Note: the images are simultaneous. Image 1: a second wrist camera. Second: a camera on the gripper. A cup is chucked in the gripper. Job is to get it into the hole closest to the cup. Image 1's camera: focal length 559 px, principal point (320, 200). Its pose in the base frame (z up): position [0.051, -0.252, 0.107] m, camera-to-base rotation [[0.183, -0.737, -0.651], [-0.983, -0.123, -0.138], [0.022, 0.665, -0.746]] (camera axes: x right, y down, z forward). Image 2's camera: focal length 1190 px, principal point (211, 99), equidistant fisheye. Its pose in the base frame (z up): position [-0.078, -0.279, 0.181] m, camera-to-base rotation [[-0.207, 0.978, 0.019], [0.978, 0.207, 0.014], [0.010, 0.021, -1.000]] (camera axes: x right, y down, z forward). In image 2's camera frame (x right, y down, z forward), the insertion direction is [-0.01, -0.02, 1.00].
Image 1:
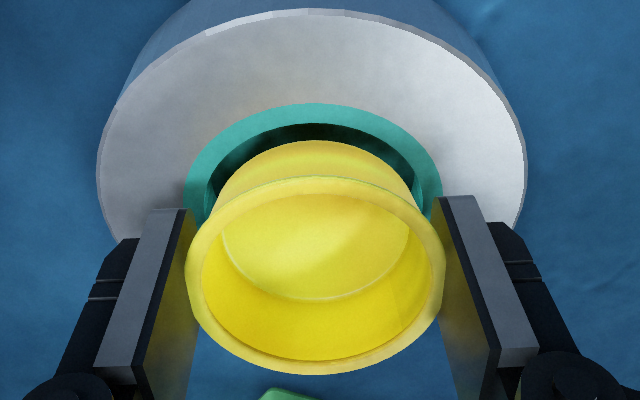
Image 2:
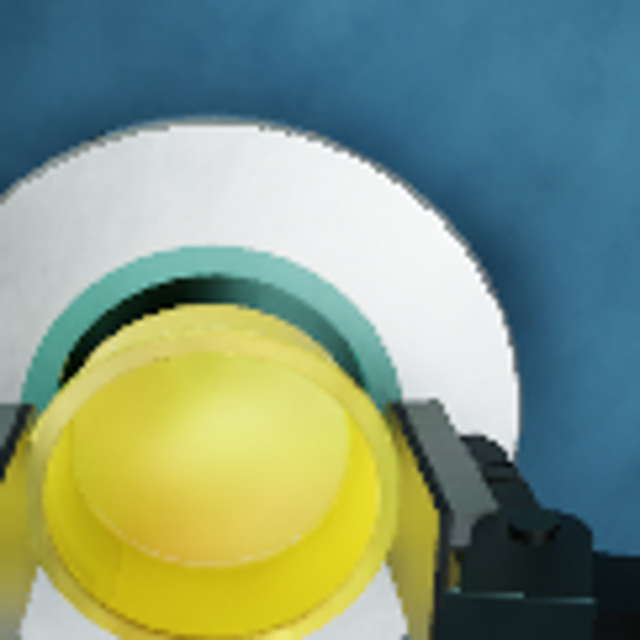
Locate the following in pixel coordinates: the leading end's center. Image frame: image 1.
(315, 227)
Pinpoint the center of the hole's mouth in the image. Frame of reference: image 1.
(313, 214)
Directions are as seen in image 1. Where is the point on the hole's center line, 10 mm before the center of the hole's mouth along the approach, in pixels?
(314, 248)
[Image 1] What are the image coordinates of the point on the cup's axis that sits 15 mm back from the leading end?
(316, 276)
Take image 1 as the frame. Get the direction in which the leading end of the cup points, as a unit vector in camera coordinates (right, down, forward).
[-0.02, -0.56, 0.83]
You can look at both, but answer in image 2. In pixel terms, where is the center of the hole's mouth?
(212, 434)
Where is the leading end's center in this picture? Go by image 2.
(210, 443)
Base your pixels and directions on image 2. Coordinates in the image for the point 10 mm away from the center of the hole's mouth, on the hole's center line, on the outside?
(213, 456)
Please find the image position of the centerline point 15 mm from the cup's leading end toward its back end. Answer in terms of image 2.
(211, 493)
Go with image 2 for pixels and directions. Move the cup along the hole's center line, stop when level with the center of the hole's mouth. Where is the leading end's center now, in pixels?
(210, 434)
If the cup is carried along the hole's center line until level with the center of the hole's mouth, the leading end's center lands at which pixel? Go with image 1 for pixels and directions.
(314, 213)
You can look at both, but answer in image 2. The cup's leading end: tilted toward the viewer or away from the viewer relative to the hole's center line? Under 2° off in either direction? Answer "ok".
Toward
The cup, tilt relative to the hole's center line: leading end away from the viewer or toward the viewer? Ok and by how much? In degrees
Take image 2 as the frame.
Toward, 7°
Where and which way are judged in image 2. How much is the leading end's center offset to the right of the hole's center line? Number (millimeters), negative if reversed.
0
